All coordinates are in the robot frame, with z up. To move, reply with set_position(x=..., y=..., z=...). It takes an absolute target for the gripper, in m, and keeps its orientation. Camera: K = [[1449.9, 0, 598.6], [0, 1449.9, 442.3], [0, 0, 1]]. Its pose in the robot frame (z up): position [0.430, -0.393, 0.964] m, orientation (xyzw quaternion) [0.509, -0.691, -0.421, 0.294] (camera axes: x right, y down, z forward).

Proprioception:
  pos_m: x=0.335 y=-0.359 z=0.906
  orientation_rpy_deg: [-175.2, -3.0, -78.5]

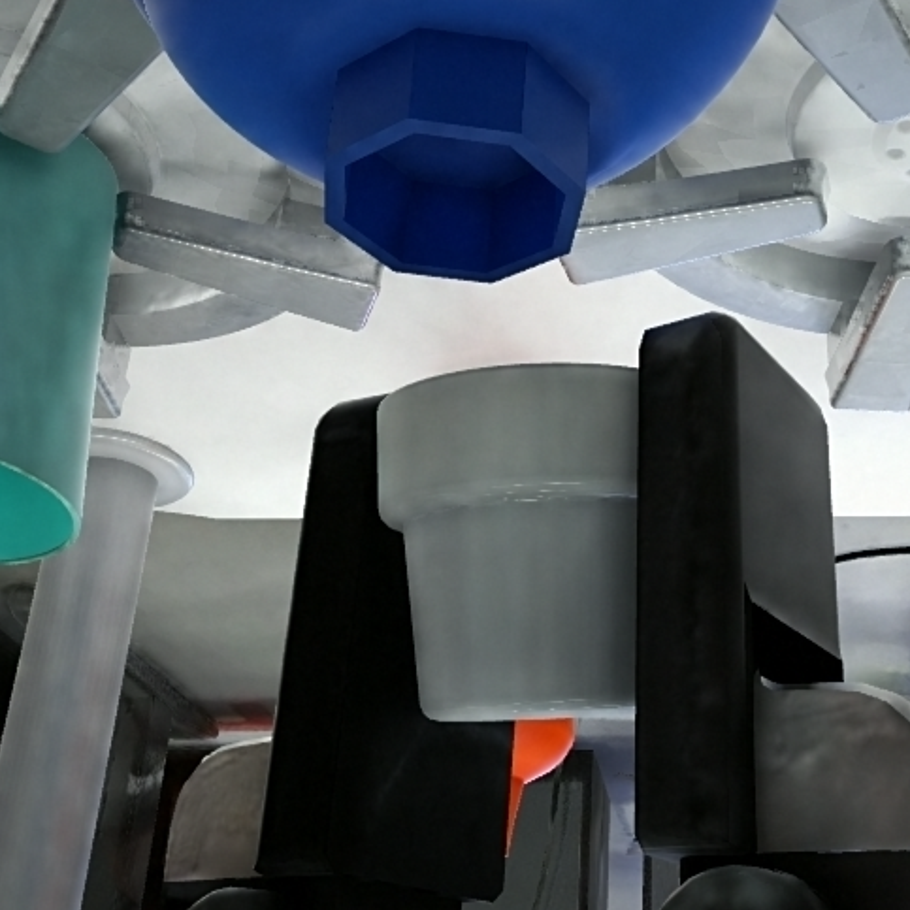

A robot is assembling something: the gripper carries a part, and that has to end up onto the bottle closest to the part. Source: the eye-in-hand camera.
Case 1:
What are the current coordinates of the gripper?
x=0.335 y=-0.359 z=0.906

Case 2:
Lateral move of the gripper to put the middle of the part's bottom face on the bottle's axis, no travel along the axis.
set_position(x=0.348, y=-0.357, z=0.906)

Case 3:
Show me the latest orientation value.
[-175.2, -3.0, -78.5]
